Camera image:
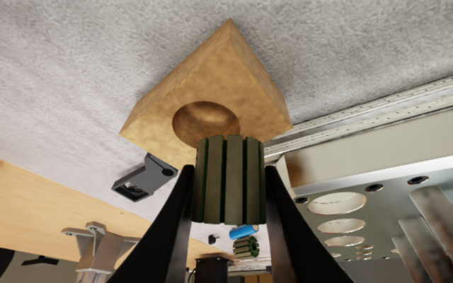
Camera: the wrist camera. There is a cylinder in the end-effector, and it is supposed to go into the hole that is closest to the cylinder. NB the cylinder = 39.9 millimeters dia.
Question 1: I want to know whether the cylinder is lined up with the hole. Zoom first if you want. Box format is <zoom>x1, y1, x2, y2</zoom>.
<zoom>80, 20, 290, 230</zoom>
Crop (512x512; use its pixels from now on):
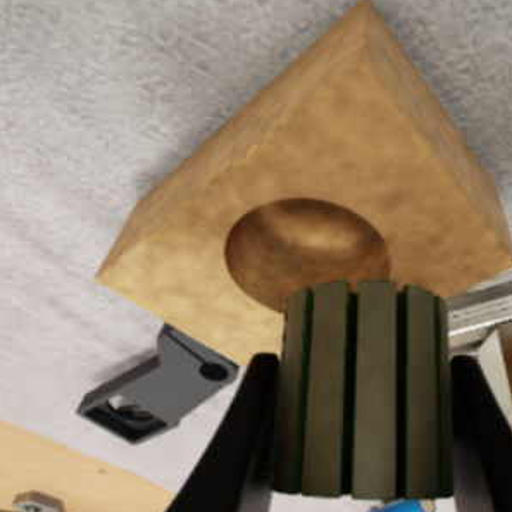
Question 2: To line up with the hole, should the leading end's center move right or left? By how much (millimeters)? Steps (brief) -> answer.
Leading end at (366, 307), hole at (308, 266)
Gap along the axis ≈ 14.0 mm
Pushed straight in, it lands at (367, 268)
Its miss has a component of 58.8 px right
Scale that way ≈ 3.71 px/mm
Offset = 58.8 / 3.71 = 15.8 mm
So: 15.8 mm left
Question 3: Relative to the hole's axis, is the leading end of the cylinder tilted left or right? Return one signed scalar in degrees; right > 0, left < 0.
-2
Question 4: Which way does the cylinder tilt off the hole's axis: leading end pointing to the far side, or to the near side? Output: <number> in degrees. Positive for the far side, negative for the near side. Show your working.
If it were straight, the cylinder would be seen about 49° from end-on
It's seen about 72° from end-on
Its back end leans 72 - 49 = 23° to the far side, so its leading end points to the near side
So: -23
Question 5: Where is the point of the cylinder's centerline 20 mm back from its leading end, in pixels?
(364, 388)
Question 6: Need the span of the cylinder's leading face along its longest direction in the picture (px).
162
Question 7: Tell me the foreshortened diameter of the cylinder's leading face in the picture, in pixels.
49
